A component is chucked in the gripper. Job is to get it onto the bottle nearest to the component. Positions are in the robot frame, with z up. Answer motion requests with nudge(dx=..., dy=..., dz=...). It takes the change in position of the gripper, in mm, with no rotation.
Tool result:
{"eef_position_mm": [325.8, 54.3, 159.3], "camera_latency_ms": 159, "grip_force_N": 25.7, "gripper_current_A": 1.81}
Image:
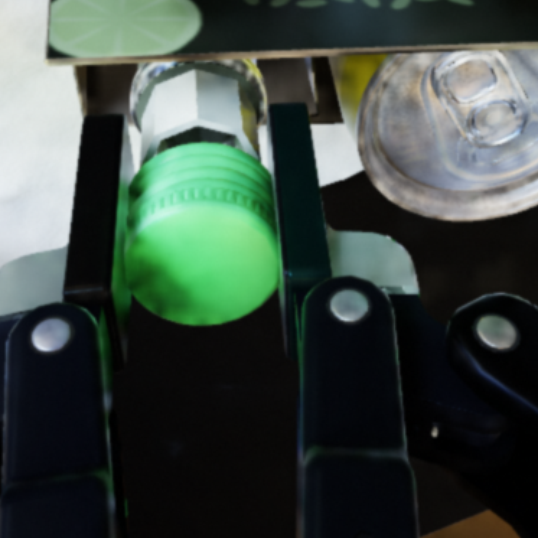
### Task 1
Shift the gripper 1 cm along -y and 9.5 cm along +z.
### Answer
nudge(dx=0.0, dy=-10.0, dz=95.0)
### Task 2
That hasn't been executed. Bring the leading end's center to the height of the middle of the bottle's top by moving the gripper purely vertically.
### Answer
nudge(dx=0.0, dy=0.0, dz=-4.2)
